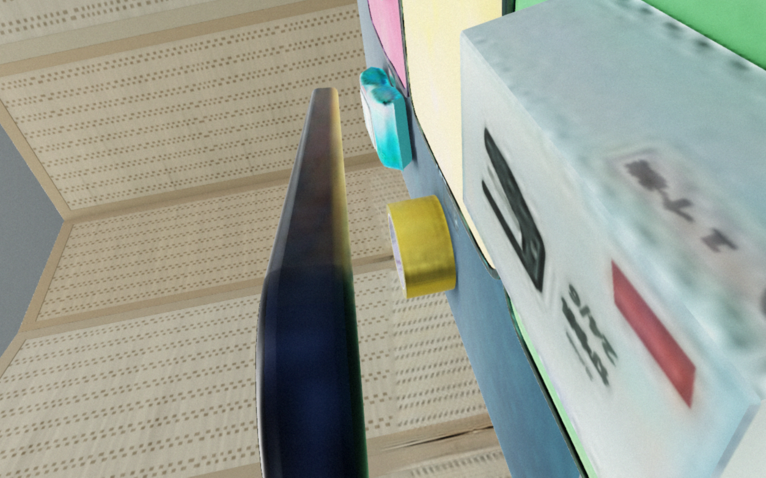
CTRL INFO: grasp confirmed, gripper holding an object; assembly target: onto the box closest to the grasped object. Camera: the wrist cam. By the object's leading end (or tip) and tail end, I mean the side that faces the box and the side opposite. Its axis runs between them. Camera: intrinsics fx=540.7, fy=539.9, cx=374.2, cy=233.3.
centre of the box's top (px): (532, 248)
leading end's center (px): (353, 293)
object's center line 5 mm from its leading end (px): (333, 295)
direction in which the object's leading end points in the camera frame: [1.00, -0.08, 0.05]
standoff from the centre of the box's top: 44.4 mm
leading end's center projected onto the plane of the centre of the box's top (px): (526, 258)
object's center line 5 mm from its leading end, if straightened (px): (334, 297)
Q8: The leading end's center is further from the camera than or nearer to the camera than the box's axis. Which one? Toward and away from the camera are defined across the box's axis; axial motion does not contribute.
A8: further
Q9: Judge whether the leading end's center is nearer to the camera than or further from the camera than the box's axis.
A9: further
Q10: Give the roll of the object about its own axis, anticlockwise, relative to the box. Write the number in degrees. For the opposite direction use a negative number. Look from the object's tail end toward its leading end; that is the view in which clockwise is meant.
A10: +17
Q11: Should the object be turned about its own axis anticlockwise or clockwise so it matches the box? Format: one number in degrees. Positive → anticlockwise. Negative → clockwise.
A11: -17
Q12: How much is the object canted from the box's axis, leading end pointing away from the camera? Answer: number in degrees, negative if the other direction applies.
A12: +1
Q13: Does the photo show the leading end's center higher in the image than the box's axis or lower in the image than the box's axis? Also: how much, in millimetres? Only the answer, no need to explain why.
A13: 2.0 mm lower
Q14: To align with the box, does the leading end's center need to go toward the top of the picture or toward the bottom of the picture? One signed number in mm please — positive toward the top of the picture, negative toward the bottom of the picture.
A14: +2.0
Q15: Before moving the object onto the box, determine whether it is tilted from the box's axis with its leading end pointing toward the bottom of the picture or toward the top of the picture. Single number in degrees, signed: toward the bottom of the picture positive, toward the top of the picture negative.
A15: +7
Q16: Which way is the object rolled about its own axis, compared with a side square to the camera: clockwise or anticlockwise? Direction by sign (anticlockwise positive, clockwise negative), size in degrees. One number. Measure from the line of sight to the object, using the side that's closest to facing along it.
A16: -28
